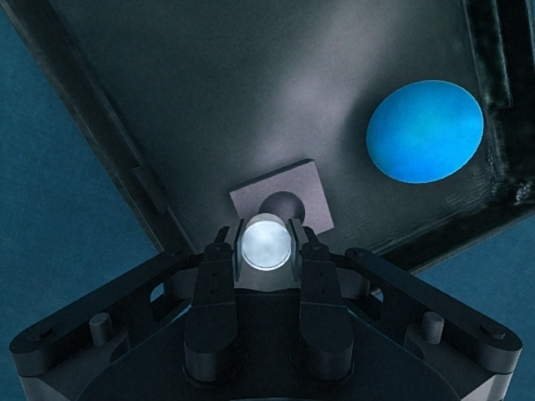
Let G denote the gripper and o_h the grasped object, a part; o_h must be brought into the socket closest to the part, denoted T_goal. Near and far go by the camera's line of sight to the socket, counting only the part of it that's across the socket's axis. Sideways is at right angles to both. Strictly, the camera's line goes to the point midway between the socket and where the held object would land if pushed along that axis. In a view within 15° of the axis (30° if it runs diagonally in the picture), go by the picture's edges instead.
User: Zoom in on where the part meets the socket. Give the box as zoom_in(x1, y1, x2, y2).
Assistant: zoom_in(210, 140, 350, 280)
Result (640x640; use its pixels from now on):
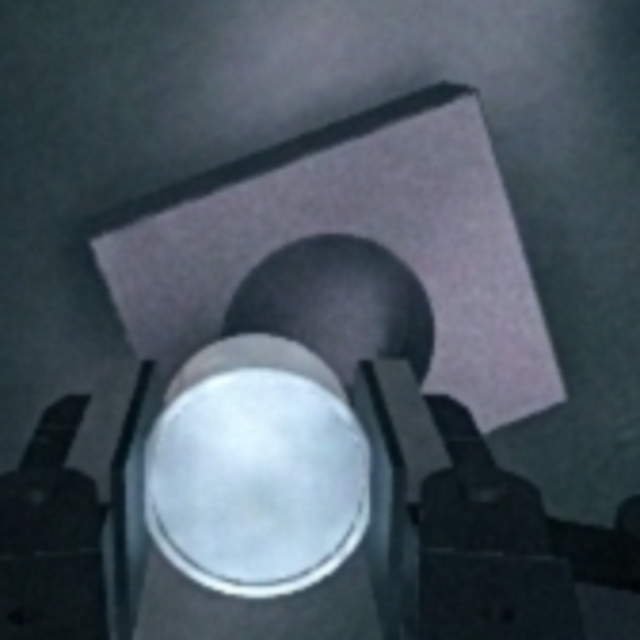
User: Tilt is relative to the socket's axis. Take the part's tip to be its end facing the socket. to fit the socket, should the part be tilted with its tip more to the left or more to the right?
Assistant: left
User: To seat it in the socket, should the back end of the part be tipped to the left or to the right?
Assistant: right
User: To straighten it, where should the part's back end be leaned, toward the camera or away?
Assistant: It should be leaned away from the camera.
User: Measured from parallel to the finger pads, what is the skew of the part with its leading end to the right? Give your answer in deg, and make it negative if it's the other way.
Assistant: 0
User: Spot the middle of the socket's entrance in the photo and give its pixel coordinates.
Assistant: [329, 342]
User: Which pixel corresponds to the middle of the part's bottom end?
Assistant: [255, 426]
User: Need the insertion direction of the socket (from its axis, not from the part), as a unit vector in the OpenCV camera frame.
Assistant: [-0.16, -0.22, 0.96]
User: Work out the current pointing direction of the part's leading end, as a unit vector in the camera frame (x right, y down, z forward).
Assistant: [-0.02, -0.18, 0.98]
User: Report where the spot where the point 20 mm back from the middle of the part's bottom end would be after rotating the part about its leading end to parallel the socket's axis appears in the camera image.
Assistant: [279, 480]
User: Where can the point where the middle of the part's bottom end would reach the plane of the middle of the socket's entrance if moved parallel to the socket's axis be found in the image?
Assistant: [242, 396]
